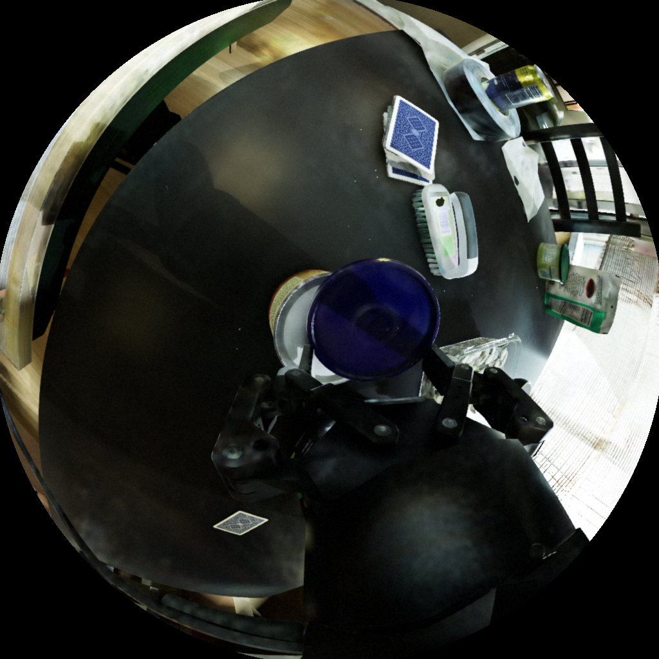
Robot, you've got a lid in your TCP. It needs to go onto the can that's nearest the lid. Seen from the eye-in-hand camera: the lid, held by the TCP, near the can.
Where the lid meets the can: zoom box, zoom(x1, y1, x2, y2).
zoom(200, 180, 460, 440)
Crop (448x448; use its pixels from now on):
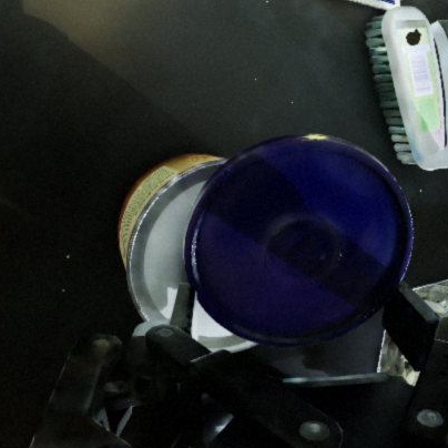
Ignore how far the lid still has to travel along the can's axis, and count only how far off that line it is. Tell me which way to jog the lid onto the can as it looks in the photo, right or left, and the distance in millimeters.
Left, 21.0 millimeters
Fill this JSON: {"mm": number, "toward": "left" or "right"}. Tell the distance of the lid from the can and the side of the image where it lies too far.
{"mm": 21.0, "toward": "right"}
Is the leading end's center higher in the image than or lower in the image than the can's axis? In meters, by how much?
0.0099 m higher
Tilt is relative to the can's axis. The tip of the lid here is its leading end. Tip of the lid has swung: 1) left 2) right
2
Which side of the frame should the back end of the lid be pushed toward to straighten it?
Right
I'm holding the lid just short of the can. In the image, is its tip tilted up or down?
Up
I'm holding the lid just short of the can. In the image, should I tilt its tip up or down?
Down
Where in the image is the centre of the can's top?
(231, 264)
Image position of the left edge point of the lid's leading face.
(183, 242)
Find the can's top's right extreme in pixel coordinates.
(321, 254)
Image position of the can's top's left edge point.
(126, 275)
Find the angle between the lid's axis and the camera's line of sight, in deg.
30
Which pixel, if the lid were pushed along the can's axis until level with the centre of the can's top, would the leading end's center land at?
(278, 237)
